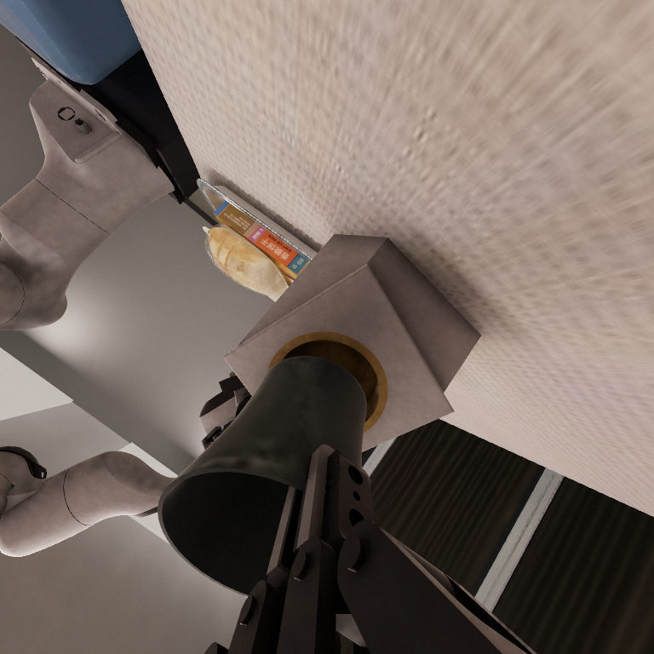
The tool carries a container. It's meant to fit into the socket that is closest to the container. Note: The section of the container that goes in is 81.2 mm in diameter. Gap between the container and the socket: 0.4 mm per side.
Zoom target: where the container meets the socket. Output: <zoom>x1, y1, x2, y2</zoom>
<zoom>250, 220, 610, 580</zoom>
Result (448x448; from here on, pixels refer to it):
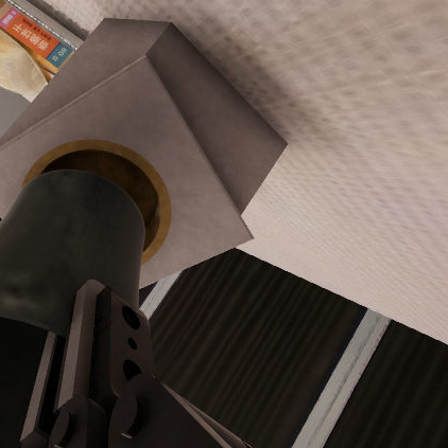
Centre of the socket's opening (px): (93, 212)
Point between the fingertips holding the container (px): (95, 330)
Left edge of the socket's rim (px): (30, 194)
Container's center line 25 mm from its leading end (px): (67, 256)
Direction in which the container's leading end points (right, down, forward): [0.16, -0.38, 0.91]
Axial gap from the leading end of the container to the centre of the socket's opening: 8.1 mm
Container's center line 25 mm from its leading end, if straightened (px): (69, 252)
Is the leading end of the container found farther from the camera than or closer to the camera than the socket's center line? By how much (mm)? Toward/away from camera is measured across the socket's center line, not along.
7.7 mm farther
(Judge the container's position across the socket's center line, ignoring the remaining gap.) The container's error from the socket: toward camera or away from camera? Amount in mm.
Away from camera, 7.7 mm.
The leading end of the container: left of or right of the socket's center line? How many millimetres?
7.3 mm left
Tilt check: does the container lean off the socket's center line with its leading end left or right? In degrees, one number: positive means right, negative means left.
1
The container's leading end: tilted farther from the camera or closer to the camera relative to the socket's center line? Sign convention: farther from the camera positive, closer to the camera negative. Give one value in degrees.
-8
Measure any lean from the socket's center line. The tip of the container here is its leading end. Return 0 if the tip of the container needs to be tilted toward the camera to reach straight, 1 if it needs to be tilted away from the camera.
1
